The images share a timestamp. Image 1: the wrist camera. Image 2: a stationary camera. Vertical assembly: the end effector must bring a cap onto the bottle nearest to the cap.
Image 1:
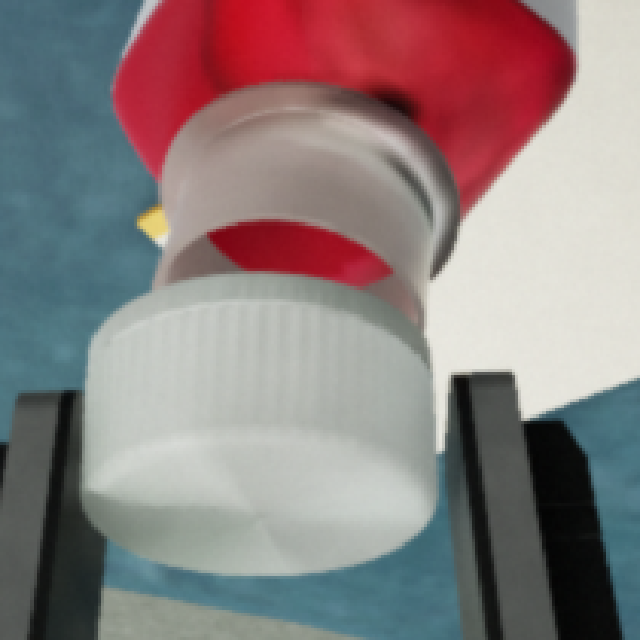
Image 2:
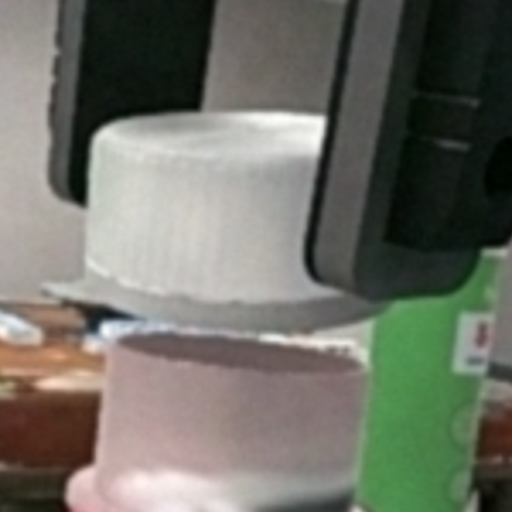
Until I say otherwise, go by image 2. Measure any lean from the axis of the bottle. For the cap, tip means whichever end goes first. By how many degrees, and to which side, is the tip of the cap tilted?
3° to the right
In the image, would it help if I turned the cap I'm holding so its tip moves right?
No
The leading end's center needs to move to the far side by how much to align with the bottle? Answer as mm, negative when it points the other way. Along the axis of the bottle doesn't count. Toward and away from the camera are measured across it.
-1.8
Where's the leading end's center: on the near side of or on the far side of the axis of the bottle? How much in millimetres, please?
1.8 mm to the far side
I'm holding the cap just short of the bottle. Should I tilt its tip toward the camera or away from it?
Toward the camera.
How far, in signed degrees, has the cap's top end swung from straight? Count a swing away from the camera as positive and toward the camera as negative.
-14°
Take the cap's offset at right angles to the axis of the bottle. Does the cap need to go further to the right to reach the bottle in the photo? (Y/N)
Y
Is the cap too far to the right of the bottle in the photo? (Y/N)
N
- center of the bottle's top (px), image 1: (287, 319)
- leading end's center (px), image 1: (260, 367)
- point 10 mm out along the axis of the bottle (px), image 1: (276, 379)
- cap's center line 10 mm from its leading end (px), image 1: (261, 442)
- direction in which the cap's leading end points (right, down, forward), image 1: [-0.01, -0.88, 0.48]
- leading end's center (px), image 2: (238, 281)
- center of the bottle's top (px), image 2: (238, 349)
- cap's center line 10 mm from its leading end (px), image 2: (242, 207)
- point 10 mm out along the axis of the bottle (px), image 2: (246, 274)
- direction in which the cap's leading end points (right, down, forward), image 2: [0.00, 0.95, 0.32]
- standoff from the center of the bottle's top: 8.9 mm
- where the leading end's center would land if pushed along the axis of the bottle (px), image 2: (230, 347)
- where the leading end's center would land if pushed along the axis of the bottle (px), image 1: (271, 314)
